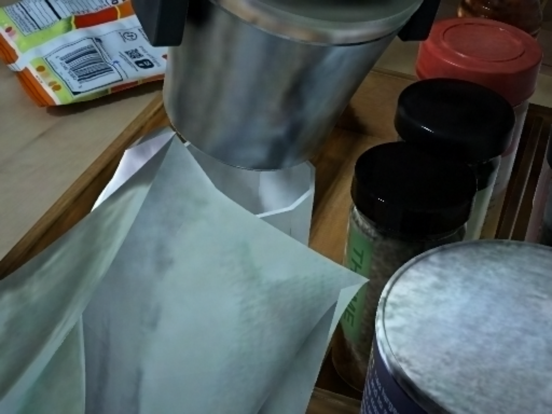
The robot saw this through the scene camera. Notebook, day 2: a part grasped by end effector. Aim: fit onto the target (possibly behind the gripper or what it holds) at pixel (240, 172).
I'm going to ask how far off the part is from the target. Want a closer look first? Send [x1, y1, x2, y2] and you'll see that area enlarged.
[80, 0, 420, 340]
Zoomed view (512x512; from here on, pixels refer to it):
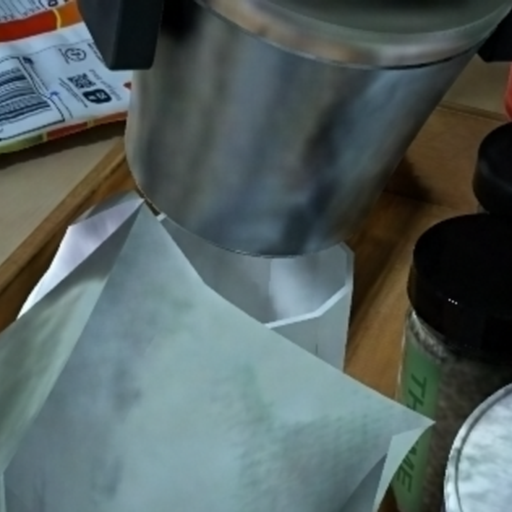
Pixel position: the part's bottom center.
[250, 164]
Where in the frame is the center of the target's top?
[241, 259]
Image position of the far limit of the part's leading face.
[261, 81]
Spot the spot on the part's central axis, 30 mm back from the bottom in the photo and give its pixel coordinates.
[292, 42]
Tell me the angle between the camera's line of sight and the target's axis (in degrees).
55.8°
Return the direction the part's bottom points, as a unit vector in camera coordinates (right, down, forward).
[-0.26, 0.64, 0.72]
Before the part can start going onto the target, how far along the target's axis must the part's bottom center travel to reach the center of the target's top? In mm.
12 mm
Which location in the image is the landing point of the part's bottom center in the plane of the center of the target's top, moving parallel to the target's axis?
[247, 216]
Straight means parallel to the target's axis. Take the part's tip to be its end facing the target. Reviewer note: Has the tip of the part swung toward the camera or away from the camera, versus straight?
The tip has swung 12.1° away from the camera.
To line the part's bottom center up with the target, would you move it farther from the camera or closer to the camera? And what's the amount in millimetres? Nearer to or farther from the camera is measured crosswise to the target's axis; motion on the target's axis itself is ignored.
Closer, 15 mm
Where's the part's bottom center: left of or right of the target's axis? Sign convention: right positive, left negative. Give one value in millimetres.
+1
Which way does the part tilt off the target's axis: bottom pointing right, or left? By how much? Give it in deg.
Left, 11.1°
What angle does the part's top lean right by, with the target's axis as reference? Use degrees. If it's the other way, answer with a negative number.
+11.1
